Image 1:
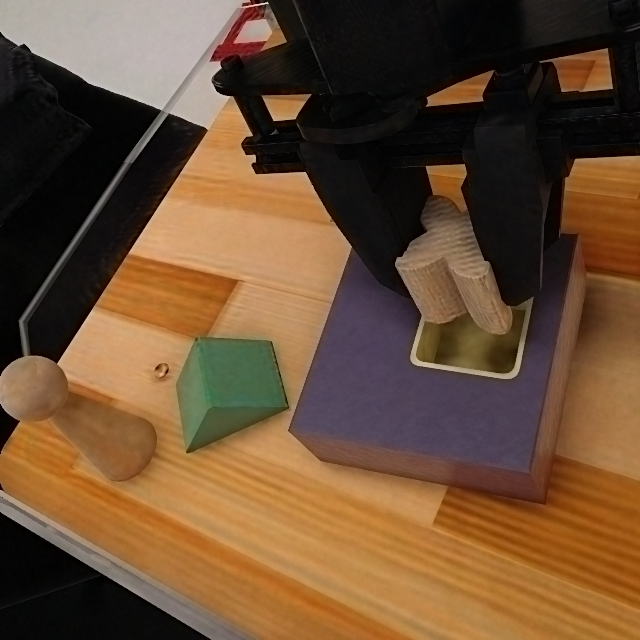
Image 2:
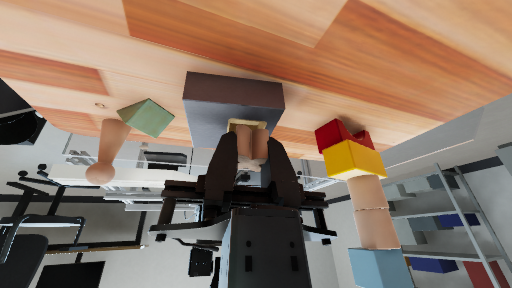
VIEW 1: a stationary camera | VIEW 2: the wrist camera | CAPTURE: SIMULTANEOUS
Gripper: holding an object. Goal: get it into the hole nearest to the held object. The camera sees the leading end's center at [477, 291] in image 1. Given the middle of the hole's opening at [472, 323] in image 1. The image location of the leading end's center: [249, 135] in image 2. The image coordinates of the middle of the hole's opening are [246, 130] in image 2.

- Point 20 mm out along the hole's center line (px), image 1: [455, 284]
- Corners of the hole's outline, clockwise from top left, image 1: [437, 277], [533, 282], [512, 374], [412, 363]
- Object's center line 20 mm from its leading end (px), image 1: [457, 244]
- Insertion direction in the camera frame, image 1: [0.38, 0.50, 0.78]
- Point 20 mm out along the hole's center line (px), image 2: [246, 152]
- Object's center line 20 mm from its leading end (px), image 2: [249, 158]
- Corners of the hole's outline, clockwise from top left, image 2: [230, 119], [266, 122], [258, 139], [227, 137]
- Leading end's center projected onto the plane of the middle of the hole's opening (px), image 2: [249, 126]
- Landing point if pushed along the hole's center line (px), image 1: [484, 306]

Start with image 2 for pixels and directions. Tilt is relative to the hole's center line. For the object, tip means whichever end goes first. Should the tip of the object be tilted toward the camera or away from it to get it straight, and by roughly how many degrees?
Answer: Toward the camera, 4.4°

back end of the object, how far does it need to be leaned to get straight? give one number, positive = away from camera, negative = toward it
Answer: +4.4°

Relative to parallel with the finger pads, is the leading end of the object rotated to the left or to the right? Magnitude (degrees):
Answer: Left, 0.7°

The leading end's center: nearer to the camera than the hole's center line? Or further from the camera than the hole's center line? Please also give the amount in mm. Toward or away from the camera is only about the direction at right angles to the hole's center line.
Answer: Nearer, 5 mm

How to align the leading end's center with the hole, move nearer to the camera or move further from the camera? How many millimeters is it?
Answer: Further, 5 mm

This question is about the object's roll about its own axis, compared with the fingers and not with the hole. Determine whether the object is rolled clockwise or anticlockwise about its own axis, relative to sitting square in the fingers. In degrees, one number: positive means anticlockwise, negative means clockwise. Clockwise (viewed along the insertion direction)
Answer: -3.1

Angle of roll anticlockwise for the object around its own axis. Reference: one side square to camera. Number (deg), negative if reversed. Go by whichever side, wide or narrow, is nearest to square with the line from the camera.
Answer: -14.0

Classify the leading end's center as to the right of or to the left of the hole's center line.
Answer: Right

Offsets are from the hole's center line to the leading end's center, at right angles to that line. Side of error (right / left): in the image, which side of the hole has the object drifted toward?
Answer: Right

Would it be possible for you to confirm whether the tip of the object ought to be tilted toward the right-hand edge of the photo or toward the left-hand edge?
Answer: It ought to be tilted toward the left-hand edge.

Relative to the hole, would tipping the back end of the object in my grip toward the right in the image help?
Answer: Yes

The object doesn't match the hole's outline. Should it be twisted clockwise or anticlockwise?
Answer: anticlockwise

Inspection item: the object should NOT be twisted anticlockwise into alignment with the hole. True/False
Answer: False
